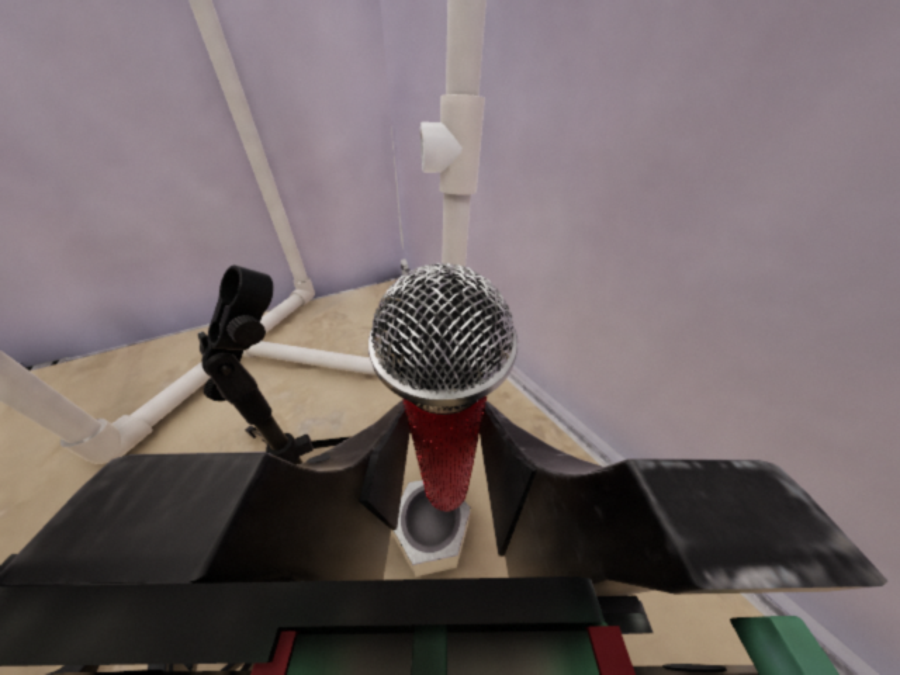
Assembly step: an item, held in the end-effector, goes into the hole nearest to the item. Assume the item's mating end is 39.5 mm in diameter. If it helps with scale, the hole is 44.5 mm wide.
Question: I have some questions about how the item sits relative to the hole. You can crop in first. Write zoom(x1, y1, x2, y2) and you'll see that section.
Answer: zoom(370, 340, 630, 600)
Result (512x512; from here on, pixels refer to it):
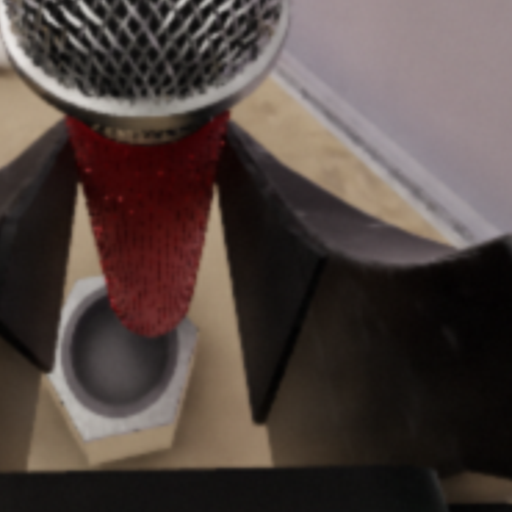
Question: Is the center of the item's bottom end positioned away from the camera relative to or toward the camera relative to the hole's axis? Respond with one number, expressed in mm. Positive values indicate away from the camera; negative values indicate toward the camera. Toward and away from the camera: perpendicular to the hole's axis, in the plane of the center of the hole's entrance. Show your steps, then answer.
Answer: Leading end at (151, 289), hole at (120, 344)
Gap along the axis ≈ 6.5 mm
Pushed straight in, it lands at (151, 295)
Its miss has a component of 46.0 px away from the camera
Scale that way ≈ 2.37 px/mm
Offset = 46.0 / 2.37 = 19.4 mm
So: 19.4
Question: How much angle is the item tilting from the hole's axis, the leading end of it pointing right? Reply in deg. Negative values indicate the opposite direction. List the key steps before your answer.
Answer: Leading end at (151, 289)
50 mm back along its center line: (150, 257)
If it were straight, that would be at (151, 237)
The difference has a component of 2.3 px left
At about 2.45 px/mm, that's 2.3 / 2.45 = 0.9 mm
Its back end leans asin(0.9 / 50) = 1° that way, so its leading end points right
So: 1
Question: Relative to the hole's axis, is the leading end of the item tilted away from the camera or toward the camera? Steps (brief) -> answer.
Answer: If it were straight, the item would be seen about 22° from end-on
It's seen about 13° from end-on
Its back end leans 22 - 13 = 9° toward the camera, so its leading end points away from the camera
So: Away
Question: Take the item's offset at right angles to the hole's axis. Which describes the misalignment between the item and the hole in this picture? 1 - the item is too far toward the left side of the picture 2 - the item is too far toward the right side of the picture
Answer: 2
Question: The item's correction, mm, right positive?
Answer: -15.3 mm
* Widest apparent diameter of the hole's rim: 114 px
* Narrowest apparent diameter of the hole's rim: 98 px
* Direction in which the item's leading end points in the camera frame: [0.00, 0.68, 0.73]
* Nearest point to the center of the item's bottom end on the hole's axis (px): (119, 338)
